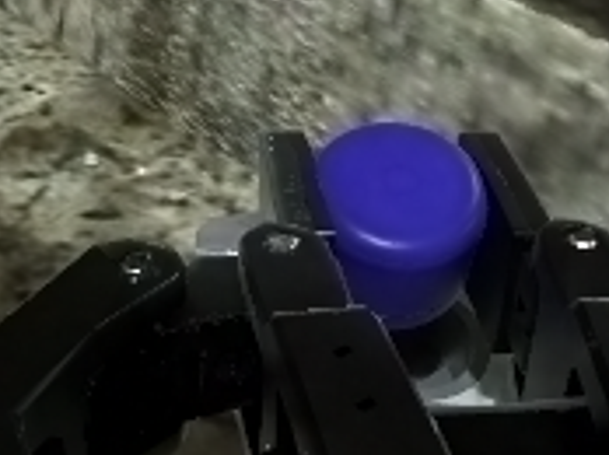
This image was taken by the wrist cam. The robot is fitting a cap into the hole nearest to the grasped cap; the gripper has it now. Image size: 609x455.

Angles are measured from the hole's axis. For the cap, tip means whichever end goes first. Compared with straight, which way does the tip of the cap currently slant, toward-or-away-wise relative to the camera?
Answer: Away from the camera
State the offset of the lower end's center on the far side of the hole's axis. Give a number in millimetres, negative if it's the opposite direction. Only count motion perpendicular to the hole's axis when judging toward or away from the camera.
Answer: -4
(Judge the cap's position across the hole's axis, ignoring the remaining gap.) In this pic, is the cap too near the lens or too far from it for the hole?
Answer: Too near
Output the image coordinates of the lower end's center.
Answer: x=382, y=257
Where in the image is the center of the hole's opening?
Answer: x=394, y=332
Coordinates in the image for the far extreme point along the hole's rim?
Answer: x=406, y=286
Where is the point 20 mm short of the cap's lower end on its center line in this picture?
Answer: x=400, y=183
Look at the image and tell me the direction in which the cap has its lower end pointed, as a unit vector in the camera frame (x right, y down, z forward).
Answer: [0.00, 0.70, 0.71]
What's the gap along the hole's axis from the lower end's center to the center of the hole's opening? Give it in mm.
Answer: 18 mm
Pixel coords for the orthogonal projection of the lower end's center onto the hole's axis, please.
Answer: x=417, y=255
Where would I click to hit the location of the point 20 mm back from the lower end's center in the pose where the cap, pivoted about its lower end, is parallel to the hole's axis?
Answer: x=408, y=157
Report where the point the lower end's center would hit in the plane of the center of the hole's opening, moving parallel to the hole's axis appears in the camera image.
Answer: x=361, y=336
